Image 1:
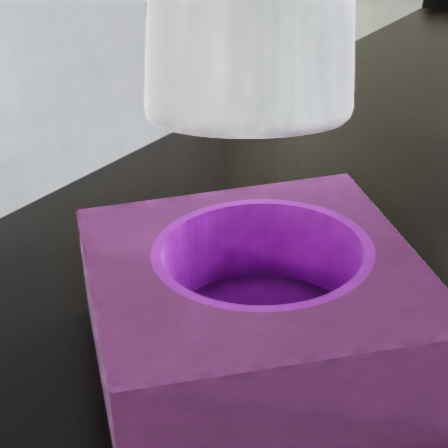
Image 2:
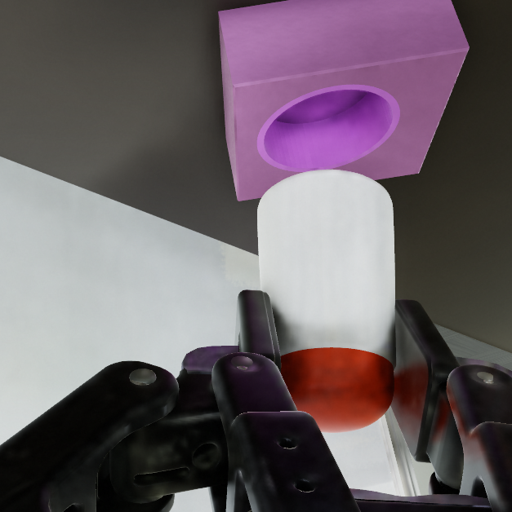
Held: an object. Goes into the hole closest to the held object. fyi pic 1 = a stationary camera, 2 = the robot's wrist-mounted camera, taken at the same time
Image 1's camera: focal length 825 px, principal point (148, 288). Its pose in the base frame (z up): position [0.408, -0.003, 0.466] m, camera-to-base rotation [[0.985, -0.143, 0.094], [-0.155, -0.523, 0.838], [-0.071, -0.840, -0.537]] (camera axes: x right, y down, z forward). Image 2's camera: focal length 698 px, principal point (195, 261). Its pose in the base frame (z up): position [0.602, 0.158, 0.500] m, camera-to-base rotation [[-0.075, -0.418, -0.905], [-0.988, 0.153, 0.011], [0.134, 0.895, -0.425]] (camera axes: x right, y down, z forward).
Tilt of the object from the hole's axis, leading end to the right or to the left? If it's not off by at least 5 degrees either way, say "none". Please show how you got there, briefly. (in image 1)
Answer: Leading end at (247, 121)
10 mm back along its center line: (248, 59)
If it were straight, that would be at (246, 62)
The difference has a component of 1.6 px to the right
At about 6.23 px/mm, that's 1.6 / 6.23 = 0.3 mm
Its tail end leans asin(0.3 / 10) = 2° that way, so its leading end points to the left
=> none

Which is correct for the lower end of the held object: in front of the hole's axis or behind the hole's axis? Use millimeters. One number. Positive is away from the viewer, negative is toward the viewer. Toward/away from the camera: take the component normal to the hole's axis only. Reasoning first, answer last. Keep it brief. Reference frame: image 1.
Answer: Image 1: leading end at (247, 121), hole at (261, 249)
Image 2: leading end at (323, 205), hole at (327, 132)
Let g be the gap along the axis, d the offset away from image 1's camera, and s the offset to the right in image 1
s ≈ -2.3 mm
In image 1 it looks 21.3 mm out along the axis: 0.86 g + 0.5 d = 21.3
In image 2 it looks -5.7 mm across the axis (right is positive): -0.88 d + 0.48 s = -5.7
Solving: g = 21.7 mm, d = 5.2 mm
=> +5.2

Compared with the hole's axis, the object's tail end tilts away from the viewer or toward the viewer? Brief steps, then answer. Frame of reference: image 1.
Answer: Leading end at (247, 121)
10 mm back along its center line: (248, 59)
If it were straight, that would be at (246, 62)
The difference has a component of 3.9 px away from the viewer
At about 1.94 px/mm, that's 3.9 / 1.94 = 2.0 mm
Its tail end leans asin(2.0 / 10) = 12° that way, so its leading end points toward the viewer
=> Away
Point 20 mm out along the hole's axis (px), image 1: (261, 142)
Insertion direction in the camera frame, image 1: [0.07, 0.84, 0.54]
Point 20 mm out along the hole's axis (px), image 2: (344, 194)
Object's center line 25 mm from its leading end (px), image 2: (326, 291)
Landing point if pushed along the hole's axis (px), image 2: (306, 137)
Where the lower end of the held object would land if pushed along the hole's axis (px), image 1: (248, 234)

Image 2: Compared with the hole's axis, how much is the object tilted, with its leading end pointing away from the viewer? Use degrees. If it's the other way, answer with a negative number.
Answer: +7

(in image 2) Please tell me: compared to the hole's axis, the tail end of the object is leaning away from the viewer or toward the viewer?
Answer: Toward

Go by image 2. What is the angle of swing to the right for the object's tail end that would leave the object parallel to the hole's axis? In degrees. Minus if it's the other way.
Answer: +9

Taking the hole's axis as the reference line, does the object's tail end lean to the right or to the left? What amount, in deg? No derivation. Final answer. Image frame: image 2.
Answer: 9 degrees left
